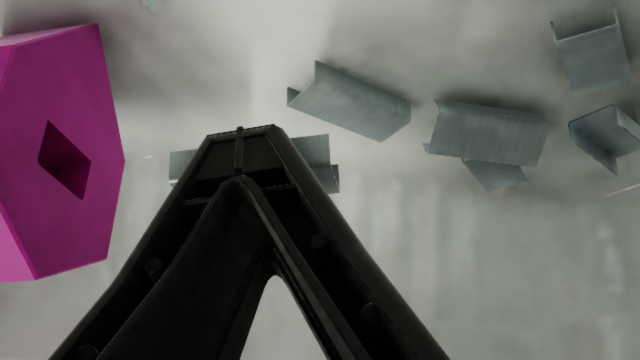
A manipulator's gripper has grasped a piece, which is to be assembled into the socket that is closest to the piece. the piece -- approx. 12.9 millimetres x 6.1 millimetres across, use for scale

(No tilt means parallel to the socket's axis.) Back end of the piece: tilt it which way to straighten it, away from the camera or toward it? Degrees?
Toward the camera, 5°

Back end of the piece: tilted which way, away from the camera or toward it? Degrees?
Away from the camera, 5°

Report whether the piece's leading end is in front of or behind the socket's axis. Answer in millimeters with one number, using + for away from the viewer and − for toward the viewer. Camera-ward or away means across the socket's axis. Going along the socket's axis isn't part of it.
-2.4

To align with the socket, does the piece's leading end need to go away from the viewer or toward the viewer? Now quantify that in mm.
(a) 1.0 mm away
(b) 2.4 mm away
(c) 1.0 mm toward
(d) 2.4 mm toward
b

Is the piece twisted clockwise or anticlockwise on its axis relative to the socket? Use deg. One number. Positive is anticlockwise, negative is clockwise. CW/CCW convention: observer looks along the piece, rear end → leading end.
5

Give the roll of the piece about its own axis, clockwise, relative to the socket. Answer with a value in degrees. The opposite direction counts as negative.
-5

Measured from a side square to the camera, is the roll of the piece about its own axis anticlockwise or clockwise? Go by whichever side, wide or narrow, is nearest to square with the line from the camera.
Clockwise

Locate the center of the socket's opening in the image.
[65, 162]

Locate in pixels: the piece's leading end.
[181, 182]

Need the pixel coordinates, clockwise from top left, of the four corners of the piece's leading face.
[170, 152], [193, 181], [192, 209], [168, 183]

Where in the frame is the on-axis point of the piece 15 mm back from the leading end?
[260, 173]

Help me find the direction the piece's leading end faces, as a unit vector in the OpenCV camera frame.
[-0.99, 0.11, 0.12]

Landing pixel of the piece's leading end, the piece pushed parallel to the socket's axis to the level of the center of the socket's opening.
[62, 192]

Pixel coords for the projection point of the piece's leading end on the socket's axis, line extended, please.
[183, 150]

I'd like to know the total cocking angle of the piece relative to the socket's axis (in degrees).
5°
